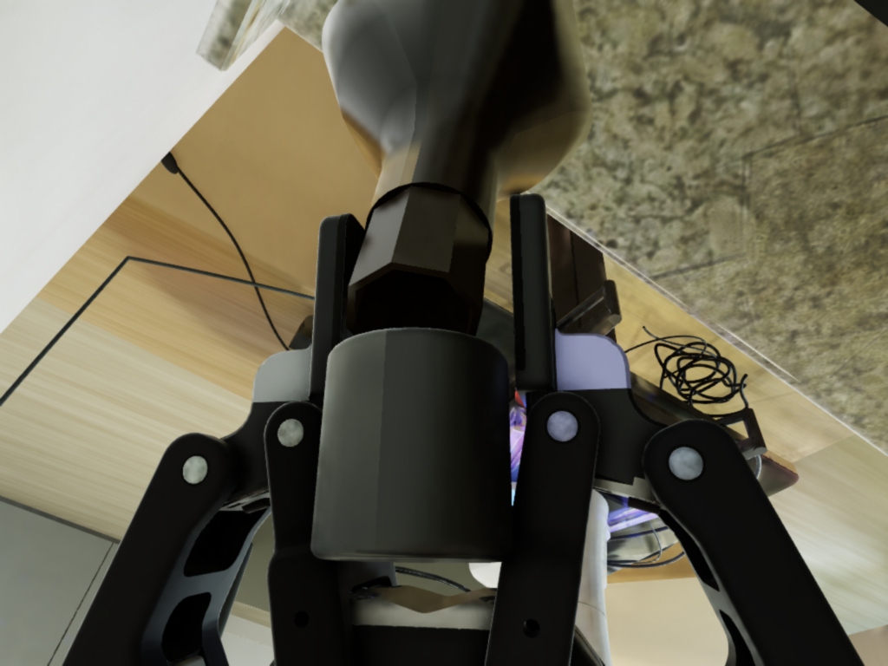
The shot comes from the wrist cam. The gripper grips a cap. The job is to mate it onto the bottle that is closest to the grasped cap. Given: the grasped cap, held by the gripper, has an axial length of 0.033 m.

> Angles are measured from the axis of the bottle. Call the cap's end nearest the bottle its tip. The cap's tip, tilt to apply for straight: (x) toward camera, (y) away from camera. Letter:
y
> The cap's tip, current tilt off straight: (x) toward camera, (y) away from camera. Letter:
x
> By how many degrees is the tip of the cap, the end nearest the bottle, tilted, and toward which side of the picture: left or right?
8° to the left
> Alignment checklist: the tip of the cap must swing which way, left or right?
right
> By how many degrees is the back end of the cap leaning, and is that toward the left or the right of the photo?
8°, toward the right.
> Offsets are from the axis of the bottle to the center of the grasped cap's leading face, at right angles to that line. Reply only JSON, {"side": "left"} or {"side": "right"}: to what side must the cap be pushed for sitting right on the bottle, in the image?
{"side": "left"}
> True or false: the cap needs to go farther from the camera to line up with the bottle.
False
